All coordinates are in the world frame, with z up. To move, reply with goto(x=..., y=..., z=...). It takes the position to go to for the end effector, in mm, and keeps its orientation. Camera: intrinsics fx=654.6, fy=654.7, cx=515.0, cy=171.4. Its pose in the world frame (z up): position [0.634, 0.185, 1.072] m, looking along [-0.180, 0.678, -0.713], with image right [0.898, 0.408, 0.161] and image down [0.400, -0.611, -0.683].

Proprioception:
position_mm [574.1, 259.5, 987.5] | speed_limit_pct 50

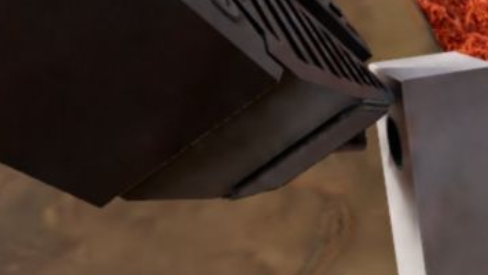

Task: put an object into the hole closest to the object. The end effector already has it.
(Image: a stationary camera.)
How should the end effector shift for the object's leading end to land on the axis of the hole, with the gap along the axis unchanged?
goto(x=579.5, y=254.9, z=991.9)
